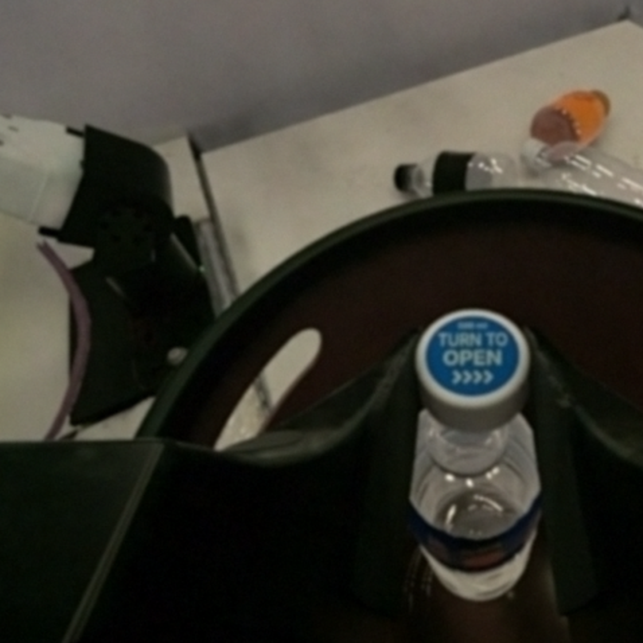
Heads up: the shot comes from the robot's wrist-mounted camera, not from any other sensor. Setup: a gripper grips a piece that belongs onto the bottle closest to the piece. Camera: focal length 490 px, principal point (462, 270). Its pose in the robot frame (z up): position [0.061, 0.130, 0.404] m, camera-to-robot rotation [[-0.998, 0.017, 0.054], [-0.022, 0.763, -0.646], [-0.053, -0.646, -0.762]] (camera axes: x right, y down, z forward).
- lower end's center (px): (473, 382)
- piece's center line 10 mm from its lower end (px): (472, 363)
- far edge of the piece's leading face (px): (468, 336)
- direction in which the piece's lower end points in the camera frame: [0.04, 0.67, 0.74]
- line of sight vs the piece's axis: 29°
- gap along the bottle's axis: 30.1 mm
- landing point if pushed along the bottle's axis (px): (477, 425)
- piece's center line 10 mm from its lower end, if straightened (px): (472, 364)

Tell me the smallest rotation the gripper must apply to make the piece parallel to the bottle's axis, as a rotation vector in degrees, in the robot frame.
[-2, 0, 0]

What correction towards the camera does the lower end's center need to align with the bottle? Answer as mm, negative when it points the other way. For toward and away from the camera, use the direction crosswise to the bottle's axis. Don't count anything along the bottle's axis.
-4.2

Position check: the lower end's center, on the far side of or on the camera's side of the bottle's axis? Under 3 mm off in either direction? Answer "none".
camera's side

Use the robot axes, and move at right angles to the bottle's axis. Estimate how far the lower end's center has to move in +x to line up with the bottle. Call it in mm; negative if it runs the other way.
4.1

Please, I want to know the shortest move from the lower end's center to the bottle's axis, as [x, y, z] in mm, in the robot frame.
[4.1, -3.8, 0.0]
